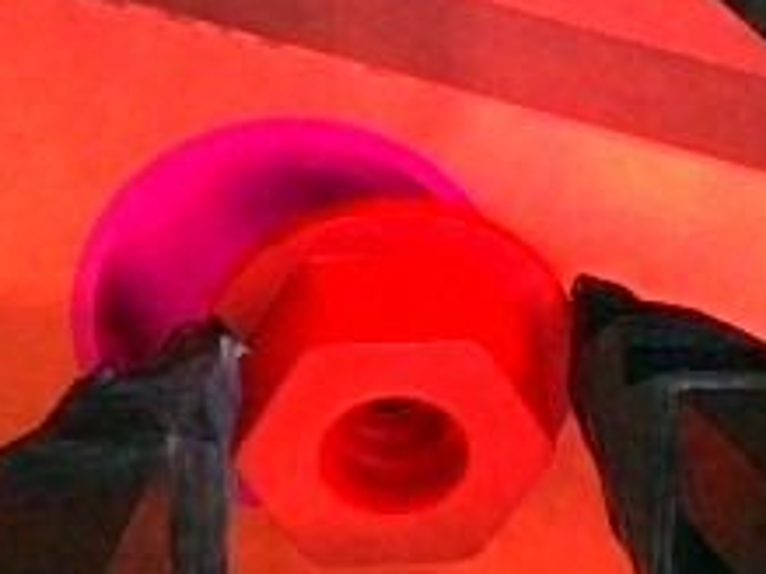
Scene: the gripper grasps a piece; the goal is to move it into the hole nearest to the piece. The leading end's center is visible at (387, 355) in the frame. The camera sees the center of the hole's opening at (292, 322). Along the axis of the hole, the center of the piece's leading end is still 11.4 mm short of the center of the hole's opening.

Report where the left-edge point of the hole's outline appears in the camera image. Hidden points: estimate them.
(93, 321)
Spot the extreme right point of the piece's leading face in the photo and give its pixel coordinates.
(576, 353)
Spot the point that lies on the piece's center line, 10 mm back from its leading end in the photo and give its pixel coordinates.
(392, 429)
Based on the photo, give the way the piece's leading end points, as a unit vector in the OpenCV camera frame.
[-0.05, -0.48, 0.88]
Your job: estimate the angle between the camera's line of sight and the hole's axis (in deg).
28 degrees
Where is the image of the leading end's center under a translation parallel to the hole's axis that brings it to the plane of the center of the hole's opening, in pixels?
(384, 296)
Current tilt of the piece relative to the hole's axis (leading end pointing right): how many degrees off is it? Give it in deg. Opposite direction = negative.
-1
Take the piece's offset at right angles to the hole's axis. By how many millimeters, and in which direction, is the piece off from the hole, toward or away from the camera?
2.8 mm toward the camera
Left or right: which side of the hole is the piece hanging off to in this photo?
right
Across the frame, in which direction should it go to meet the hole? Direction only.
left
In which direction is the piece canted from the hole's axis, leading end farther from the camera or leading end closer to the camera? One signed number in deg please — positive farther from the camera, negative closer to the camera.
-9
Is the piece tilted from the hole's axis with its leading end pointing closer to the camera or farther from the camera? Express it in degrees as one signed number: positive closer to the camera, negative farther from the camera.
9
